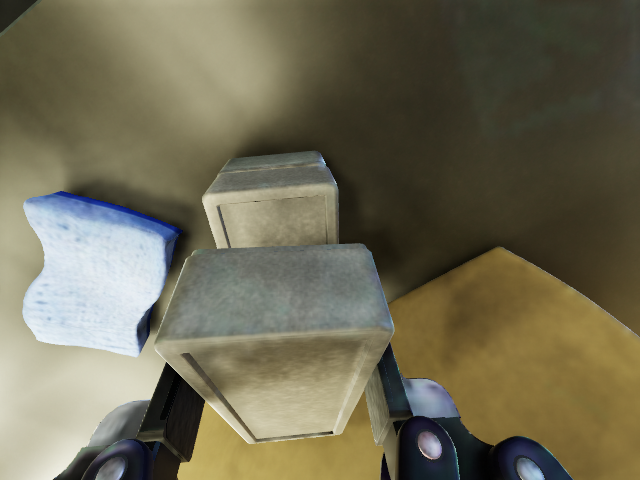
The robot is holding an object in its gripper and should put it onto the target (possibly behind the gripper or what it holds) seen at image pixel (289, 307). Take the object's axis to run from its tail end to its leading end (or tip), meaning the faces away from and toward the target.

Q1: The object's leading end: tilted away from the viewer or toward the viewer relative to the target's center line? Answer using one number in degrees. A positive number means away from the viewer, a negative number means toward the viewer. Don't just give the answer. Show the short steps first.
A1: Leading end at (290, 339)
20 mm back along its center line: (290, 387)
If it were straight, that would be at (291, 382)
The difference has a component of 6.4 px away from the viewer
At about 1.4 px/mm, that's 6.4 / 1.4 = 4.6 mm
Its tail end leans asin(4.6 / 20) = 13° that way, so its leading end points toward the viewer
Answer: -13

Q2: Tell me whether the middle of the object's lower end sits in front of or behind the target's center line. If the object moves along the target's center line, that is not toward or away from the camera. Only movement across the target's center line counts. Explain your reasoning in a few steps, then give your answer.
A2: Leading end at (290, 339), target at (289, 307)
Gap along the axis ≈ 16.2 mm
Pushed straight on, it lands at (290, 313)
Its miss has a component of 5.3 px away from the viewer
Scale that way ≈ 1.39 px/mm
Offset = 5.3 / 1.39 = 3.8 mm
Answer: behind

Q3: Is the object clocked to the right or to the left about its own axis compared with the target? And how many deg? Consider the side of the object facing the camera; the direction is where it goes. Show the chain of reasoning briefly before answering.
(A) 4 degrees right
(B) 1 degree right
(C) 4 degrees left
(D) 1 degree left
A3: Across its leading end, its midline runs from (234, 343) to (345, 336)
Matched to the target, that would run from (235, 345) to (345, 334)
So it's rolled about 4° to the right
Answer: A

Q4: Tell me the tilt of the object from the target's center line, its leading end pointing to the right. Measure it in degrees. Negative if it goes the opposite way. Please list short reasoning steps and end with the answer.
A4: Leading end at (290, 339)
20 mm back along its center line: (290, 387)
If it were straight, that would be at (291, 382)
The difference has a component of 0.5 px to the left
At about 2.51 px/mm, that's 0.5 / 2.51 = 0.2 mm
Its tail end leans asin(0.2 / 20) = 1° that way, so its leading end points to the right
Answer: 1

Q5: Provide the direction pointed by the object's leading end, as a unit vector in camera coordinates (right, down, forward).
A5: [-0.09, -0.70, 0.71]

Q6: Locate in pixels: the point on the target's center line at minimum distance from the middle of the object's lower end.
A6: (289, 334)

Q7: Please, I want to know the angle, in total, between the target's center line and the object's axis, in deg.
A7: 13 degrees
